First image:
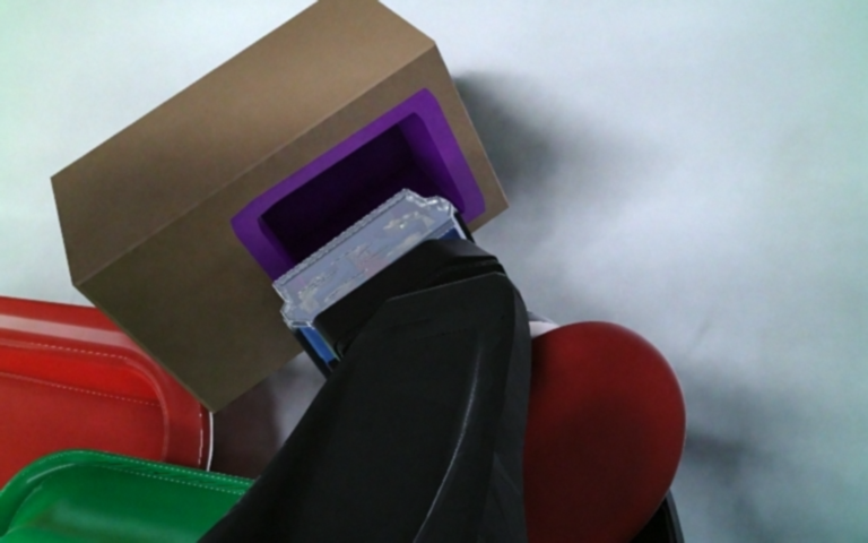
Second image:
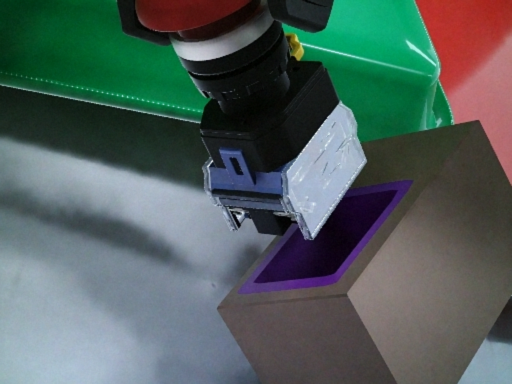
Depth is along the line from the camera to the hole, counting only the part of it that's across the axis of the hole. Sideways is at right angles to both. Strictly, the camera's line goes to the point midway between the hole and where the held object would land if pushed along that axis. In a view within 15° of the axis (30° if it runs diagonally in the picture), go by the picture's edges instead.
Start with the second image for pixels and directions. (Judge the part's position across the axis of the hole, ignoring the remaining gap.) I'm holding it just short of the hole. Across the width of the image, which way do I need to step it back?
To the right.
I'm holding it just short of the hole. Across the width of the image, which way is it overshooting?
To the left.
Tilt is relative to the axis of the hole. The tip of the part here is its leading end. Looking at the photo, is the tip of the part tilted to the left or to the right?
To the left.
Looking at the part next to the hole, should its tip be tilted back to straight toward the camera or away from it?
Its tip should be tilted back toward the camera.
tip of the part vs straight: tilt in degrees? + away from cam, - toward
+13°
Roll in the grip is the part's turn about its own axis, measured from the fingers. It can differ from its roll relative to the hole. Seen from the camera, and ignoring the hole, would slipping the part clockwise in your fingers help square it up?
No
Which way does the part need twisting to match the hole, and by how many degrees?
Counterclockwise, 2°
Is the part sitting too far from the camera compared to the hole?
Yes
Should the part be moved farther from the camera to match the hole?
No
